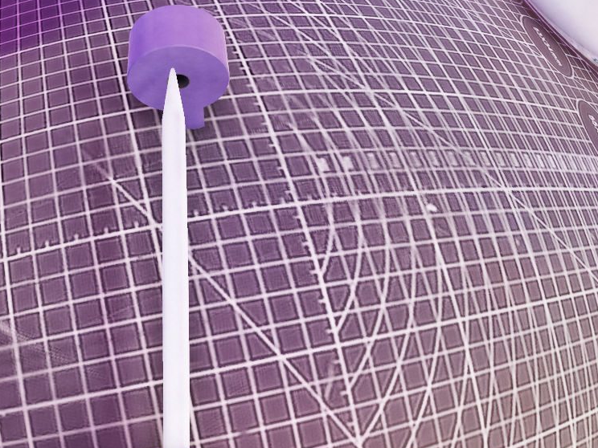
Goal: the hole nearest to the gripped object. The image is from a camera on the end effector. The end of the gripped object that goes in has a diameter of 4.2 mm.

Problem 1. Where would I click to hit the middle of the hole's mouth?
x=178, y=81
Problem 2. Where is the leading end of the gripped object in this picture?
x=172, y=68
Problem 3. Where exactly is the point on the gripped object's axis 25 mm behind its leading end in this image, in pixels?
x=173, y=139
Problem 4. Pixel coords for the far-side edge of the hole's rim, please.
x=178, y=88
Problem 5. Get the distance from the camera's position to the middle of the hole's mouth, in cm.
15.0 cm
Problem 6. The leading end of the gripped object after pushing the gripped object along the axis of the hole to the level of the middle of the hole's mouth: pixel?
x=172, y=62
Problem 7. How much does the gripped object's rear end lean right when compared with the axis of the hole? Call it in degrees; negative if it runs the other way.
0
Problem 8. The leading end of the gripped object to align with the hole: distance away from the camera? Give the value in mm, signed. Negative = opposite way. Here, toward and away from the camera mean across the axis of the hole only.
9
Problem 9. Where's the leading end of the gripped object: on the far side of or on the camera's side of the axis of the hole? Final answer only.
camera's side
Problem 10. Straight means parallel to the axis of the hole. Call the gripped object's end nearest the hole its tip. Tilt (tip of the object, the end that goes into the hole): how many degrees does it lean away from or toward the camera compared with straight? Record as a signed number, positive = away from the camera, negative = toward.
-7°
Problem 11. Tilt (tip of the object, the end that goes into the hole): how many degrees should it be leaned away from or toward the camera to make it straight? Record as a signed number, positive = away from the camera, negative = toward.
7°
